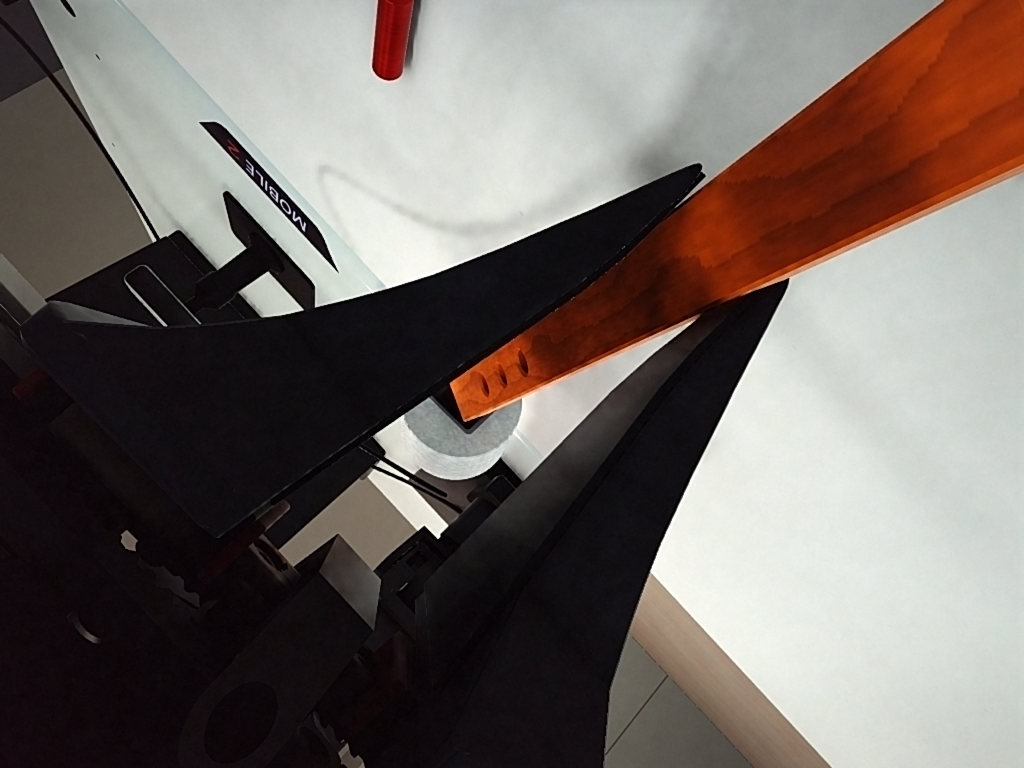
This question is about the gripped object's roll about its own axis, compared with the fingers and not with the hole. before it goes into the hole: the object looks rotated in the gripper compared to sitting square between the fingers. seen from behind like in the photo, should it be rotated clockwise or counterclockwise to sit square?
counterclockwise
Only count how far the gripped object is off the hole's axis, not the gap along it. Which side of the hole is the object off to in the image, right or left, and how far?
Right, 2.2 mm
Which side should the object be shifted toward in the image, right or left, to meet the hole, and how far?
Left, 2.2 mm
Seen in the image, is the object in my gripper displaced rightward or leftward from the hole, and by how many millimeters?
Rightward, 2.2 mm
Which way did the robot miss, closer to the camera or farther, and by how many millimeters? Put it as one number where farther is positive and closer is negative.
-2.0 mm
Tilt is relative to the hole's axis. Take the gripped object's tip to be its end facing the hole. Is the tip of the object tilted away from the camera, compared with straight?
Yes
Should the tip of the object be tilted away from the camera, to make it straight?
No
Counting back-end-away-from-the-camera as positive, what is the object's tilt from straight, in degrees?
-9 degrees
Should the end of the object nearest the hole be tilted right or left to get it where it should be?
right
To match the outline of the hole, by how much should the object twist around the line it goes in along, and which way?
Anticlockwise, 23°.
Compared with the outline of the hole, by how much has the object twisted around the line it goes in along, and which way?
Clockwise, 23°.
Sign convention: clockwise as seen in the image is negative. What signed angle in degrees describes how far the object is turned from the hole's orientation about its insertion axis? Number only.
-23
